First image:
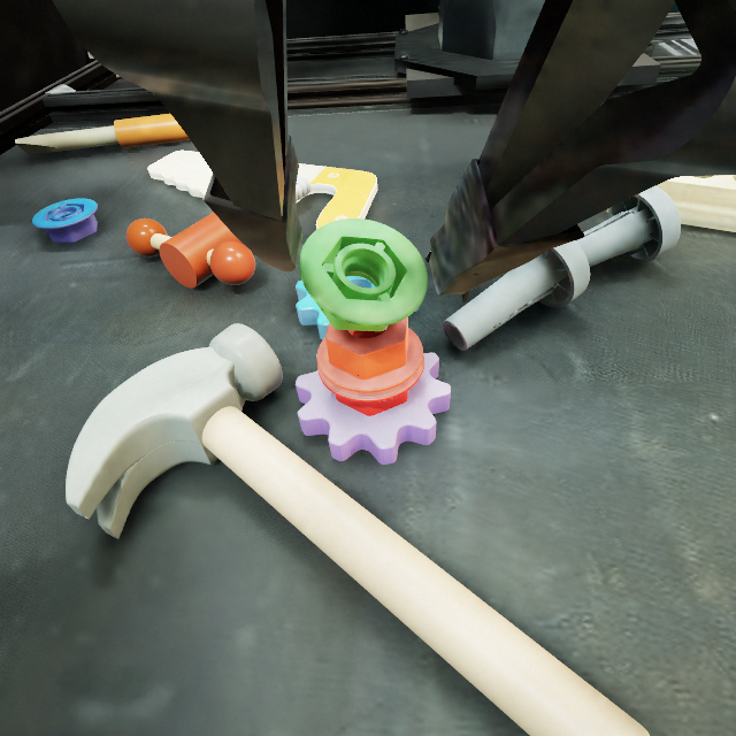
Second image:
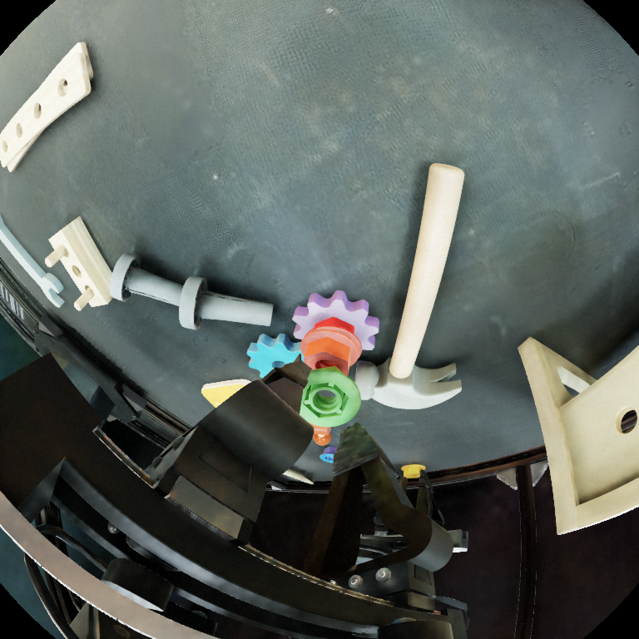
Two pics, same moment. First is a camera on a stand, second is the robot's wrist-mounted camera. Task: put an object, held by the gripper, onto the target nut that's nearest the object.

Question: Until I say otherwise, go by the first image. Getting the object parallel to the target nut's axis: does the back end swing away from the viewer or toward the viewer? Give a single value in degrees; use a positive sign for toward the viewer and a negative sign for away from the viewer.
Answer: -20
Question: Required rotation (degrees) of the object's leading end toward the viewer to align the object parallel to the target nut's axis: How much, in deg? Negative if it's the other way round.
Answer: 20
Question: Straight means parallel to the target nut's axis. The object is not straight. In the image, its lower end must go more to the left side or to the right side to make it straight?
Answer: right
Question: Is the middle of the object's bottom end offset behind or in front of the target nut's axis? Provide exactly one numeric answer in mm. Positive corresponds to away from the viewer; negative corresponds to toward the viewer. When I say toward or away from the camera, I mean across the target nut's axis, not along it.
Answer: -1.9
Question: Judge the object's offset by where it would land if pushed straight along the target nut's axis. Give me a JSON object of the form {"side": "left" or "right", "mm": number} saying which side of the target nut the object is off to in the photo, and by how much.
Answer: {"side": "left", "mm": 2.4}
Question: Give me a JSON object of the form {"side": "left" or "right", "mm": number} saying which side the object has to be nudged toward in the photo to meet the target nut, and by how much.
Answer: {"side": "right", "mm": 2.4}
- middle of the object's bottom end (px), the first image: (356, 294)
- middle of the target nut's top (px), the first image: (367, 323)
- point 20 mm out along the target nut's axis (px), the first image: (362, 268)
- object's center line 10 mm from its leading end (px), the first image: (363, 273)
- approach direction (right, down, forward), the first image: [0.07, 0.71, 0.70]
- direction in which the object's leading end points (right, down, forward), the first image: [-0.21, 0.44, 0.87]
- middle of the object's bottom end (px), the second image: (327, 387)
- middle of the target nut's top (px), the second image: (325, 367)
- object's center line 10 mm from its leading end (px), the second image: (325, 398)
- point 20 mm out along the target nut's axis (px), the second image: (319, 398)
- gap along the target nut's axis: 12.6 mm
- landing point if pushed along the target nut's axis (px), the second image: (331, 368)
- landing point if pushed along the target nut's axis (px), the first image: (360, 328)
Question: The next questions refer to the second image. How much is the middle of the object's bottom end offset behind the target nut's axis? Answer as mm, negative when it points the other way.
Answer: 0.1
